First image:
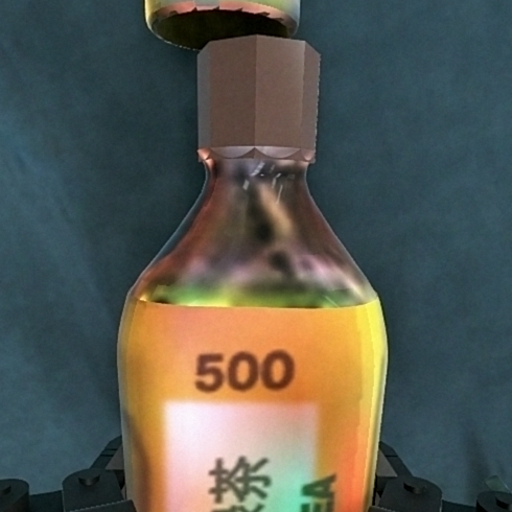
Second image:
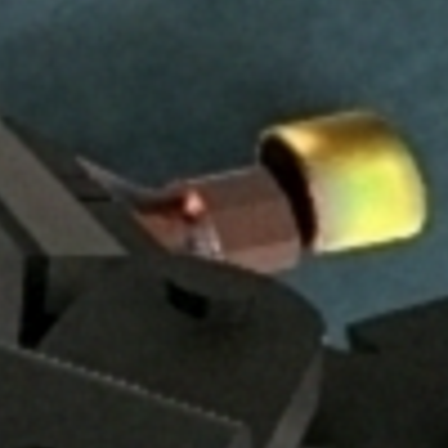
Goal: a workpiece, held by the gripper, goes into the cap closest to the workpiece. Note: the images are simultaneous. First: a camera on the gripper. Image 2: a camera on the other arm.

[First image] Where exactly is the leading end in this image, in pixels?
(258, 54)
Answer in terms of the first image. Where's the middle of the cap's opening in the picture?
(222, 33)
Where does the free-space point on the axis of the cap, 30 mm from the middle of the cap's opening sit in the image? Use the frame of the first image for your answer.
(222, 176)
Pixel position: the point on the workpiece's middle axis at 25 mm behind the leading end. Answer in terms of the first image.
(255, 171)
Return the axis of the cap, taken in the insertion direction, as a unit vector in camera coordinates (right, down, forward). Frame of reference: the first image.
[0.02, -0.96, -0.28]
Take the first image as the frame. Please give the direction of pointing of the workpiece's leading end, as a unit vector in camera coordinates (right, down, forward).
[0.01, -0.96, -0.27]
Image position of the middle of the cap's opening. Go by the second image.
(286, 190)
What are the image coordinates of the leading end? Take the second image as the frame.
(272, 216)
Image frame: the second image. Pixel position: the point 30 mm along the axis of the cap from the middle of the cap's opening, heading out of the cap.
(173, 212)
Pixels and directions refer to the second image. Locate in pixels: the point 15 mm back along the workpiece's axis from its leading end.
(216, 227)
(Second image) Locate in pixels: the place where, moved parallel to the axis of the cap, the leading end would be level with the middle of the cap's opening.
(285, 213)
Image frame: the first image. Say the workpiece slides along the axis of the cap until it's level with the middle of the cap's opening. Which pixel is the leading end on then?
(258, 37)
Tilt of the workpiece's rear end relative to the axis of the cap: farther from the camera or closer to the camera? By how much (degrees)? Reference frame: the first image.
0 deg
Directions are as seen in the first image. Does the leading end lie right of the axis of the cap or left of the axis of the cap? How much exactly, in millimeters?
8 mm right
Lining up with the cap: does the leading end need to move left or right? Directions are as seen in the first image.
Left
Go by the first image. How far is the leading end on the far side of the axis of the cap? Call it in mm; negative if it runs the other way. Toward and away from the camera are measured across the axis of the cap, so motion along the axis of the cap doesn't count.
+2
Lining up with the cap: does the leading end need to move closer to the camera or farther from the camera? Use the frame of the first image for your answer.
Closer
